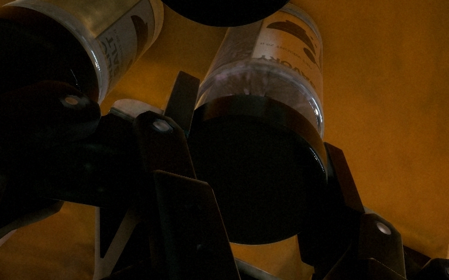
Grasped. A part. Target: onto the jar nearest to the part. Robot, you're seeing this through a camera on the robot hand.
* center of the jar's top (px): (253, 130)
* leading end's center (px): (248, 162)
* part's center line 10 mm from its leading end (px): (244, 183)
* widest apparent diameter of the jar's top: 137 px
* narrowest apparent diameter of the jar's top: 117 px
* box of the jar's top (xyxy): [187, 67, 323, 185]
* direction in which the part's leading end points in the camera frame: [0.16, -0.55, 0.82]
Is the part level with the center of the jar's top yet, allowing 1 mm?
no
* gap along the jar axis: 14.9 mm
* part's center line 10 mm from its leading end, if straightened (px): (243, 182)
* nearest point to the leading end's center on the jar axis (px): (247, 156)
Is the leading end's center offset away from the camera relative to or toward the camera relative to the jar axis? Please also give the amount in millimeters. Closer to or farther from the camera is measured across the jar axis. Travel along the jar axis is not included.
away, 1.9 mm
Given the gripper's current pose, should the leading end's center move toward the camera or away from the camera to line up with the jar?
toward
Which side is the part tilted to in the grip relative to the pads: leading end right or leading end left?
right
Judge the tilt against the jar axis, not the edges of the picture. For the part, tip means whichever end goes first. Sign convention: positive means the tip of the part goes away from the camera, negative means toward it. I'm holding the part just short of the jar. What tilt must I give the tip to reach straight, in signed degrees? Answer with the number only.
1.8
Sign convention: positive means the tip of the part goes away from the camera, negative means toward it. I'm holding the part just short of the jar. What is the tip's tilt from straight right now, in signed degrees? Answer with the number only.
-1.8
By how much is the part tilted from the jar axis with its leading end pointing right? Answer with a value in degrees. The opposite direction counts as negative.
-1.0
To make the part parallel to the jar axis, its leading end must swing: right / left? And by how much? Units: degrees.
right, 1.0 deg
